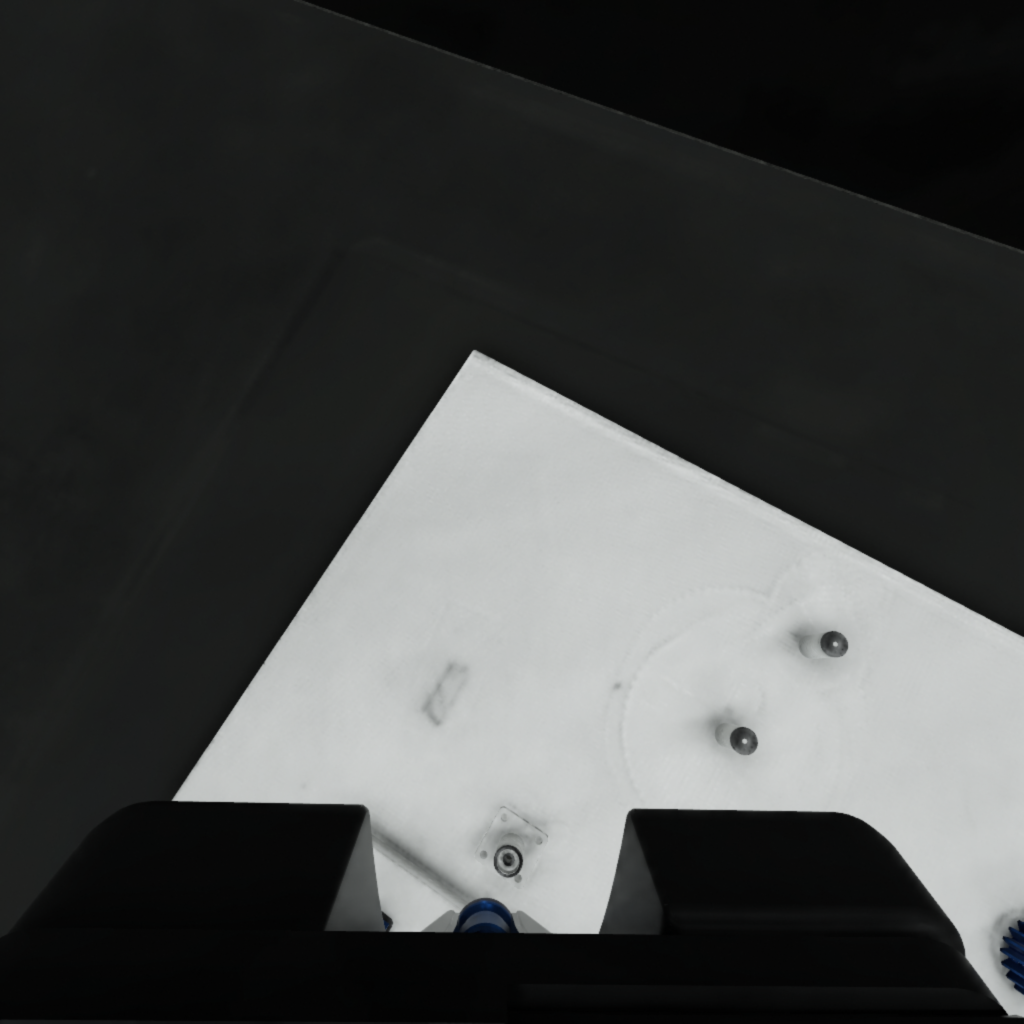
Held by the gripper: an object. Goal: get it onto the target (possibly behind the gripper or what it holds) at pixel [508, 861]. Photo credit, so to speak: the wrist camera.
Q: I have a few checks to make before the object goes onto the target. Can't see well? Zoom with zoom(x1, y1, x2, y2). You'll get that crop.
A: zoom(400, 800, 590, 990)
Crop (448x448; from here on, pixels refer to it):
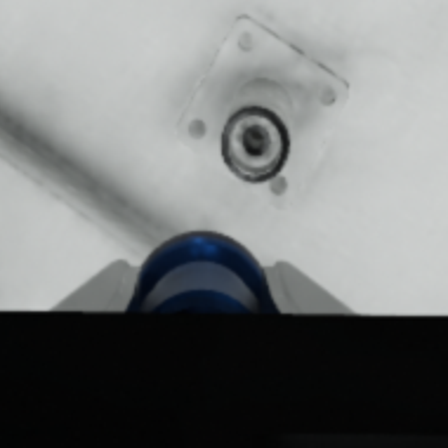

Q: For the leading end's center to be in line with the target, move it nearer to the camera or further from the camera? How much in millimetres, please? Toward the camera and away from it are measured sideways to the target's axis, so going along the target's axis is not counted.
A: 6.7 mm nearer

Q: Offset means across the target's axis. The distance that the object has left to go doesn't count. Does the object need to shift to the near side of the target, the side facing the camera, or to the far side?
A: near
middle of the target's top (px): (254, 145)
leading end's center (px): (200, 311)
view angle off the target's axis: 15 degrees

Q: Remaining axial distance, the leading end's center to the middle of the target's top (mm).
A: Hard to tell from nearly end-on: about 28 to 50 mm. A side view would settle it.
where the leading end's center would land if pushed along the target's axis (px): (227, 201)
